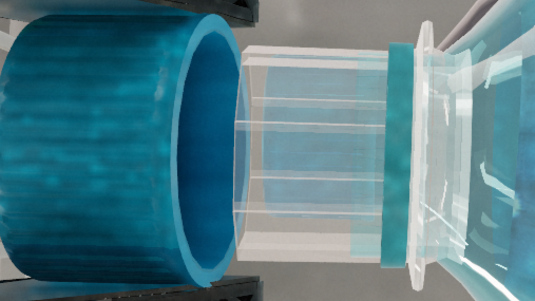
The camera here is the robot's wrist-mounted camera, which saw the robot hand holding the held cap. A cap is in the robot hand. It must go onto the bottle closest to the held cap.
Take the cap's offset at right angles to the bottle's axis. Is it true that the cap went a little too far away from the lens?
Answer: No

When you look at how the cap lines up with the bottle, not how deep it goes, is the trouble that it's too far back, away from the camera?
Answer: No

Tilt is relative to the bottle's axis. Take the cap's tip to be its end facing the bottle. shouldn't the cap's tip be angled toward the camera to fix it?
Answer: no

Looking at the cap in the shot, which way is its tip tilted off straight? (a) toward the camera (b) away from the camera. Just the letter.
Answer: a

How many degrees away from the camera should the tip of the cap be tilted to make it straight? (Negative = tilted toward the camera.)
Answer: 9.8°
